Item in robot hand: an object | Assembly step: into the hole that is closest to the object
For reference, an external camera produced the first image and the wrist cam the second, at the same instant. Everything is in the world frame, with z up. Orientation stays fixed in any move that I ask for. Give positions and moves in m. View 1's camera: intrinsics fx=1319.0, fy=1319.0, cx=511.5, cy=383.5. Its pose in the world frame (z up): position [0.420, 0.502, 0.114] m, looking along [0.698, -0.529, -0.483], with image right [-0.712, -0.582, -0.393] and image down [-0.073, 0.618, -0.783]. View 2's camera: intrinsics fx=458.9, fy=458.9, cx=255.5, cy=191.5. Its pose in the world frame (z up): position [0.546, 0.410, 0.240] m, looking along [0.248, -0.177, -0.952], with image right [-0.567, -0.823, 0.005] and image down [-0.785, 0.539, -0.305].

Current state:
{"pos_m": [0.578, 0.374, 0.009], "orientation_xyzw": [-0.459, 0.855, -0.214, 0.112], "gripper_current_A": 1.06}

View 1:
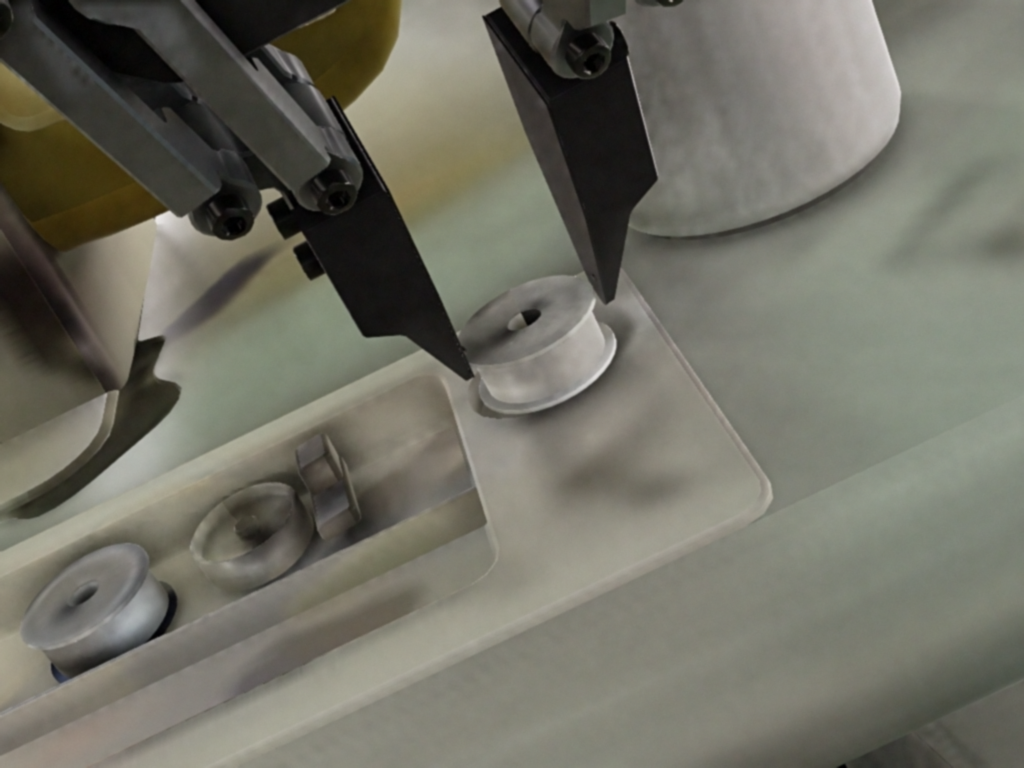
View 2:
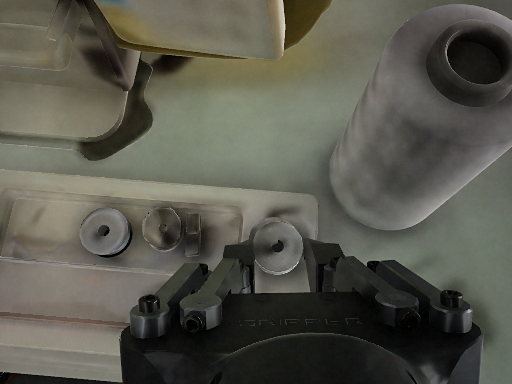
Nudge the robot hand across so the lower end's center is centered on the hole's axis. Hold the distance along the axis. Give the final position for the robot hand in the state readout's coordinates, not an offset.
[0.583, 0.373, 0.009]
